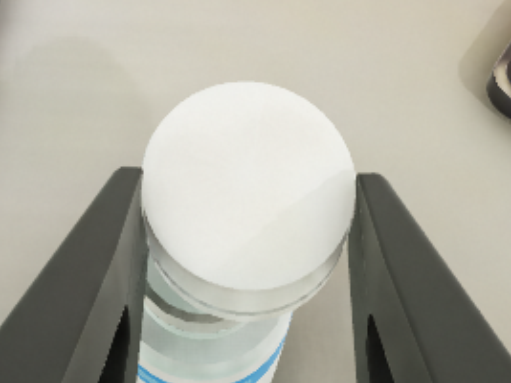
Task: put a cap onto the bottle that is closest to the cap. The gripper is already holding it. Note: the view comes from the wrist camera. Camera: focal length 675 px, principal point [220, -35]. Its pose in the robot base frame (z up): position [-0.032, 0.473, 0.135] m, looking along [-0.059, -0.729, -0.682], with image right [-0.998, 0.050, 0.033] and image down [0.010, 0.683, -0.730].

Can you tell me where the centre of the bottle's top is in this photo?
[204, 244]
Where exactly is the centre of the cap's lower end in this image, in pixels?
[244, 210]
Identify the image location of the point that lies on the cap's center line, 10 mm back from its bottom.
[247, 181]
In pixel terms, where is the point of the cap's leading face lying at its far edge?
[249, 118]
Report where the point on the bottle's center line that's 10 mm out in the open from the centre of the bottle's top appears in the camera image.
[205, 211]
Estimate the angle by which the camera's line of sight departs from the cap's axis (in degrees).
20°
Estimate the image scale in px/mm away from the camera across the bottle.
6.9
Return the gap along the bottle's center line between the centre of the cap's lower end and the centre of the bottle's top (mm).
7.9 mm
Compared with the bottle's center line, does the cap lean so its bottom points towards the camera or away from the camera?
away
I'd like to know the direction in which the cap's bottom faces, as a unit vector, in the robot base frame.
[-0.03, -0.12, -0.99]
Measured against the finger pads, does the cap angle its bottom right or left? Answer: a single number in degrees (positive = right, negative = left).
-2
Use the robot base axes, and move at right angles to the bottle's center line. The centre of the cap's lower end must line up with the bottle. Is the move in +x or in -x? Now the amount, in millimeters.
+x, 5.4 mm
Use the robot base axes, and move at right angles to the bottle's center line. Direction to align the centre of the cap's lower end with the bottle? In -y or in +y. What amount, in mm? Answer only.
+y, 1.0 mm
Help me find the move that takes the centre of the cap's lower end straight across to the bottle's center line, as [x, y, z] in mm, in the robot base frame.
[5.4, 1.0, 0.0]
